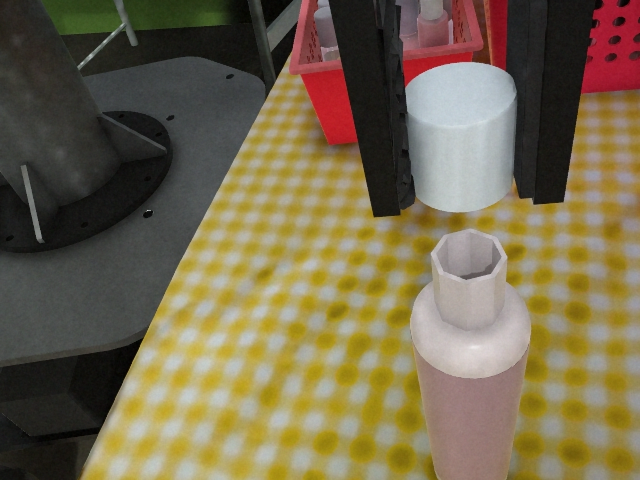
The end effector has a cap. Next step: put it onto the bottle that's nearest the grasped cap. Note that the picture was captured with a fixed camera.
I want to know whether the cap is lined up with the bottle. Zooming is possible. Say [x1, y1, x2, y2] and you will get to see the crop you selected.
[350, 20, 620, 290]
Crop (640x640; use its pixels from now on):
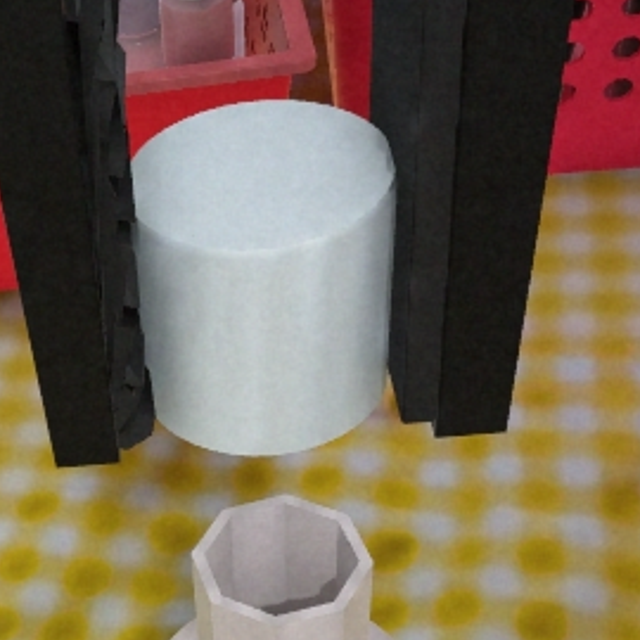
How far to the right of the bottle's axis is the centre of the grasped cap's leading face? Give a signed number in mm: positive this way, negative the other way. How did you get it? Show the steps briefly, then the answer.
Lower end at [262, 375], bottle at [280, 558]
Gap along the axis ≈ 23.6 mm
Pushed straight on, it lands at [264, 523]
Its miss has a component of 15.8 px left
Scale that way ≈ 8.67 px/mm
Offset = 15.8 / 8.67 = 1.8 mm
Answer: -1.8
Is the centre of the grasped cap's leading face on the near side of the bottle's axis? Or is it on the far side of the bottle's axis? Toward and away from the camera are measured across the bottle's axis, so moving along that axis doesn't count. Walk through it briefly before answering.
Lower end at [262, 375], bottle at [280, 558]
Gap along the axis ≈ 23.6 mm
Pushed straight on, it lands at [264, 523]
Its miss has a component of 35.0 px to the far side
Scale that way ≈ 6.23 px/mm
Offset = 35.0 / 6.23 = 5.6 mm
Answer: Far side
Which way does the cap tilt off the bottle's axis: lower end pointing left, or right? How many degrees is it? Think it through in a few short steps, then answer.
Lower end at [262, 375]
20 mm back along its center line: [257, 220]
If it were straight, that would be at [260, 220]
The difference has a component of 3.1 px left
At about 10.55 px/mm, that's 3.1 / 10.55 = 0.3 mm
Its top leans asin(0.3 / 20) = 1° that way, so its lower end points right
Answer: Right, 1°
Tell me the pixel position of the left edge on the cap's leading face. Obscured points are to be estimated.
[142, 380]
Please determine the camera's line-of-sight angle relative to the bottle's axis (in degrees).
41°
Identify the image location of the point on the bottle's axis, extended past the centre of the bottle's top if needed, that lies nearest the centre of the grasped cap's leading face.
[280, 409]
